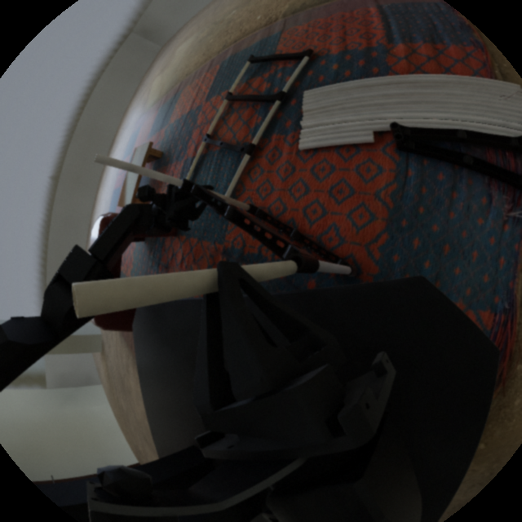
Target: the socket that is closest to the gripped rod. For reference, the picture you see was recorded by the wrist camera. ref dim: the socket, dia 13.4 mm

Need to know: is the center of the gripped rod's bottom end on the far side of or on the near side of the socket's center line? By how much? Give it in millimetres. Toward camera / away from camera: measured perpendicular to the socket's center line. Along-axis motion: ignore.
Far side, 1 mm

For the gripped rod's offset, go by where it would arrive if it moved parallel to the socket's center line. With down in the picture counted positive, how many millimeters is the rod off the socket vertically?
5 mm

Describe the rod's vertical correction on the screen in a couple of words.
Move it up

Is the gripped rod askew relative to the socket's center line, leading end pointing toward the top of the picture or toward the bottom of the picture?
Up

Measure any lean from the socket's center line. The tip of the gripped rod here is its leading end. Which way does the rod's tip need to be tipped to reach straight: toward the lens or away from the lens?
Toward the lens, by 6.3°.

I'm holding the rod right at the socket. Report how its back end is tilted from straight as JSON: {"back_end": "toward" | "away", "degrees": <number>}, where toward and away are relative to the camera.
{"back_end": "toward", "degrees": 6.3}

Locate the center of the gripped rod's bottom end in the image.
(290, 267)

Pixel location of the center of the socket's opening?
(295, 262)

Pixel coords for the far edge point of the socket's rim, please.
(290, 262)

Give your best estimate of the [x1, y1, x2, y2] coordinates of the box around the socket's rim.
[290, 255, 302, 269]

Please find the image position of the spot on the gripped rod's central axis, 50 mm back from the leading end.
(261, 272)

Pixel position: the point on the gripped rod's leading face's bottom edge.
(290, 274)

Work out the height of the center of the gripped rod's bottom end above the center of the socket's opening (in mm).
6 mm

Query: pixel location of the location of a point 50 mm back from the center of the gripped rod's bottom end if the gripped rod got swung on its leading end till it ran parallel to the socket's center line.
(257, 263)

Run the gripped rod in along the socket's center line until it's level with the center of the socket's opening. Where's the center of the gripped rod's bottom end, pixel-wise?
(294, 267)

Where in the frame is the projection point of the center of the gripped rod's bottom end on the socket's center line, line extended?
(292, 262)
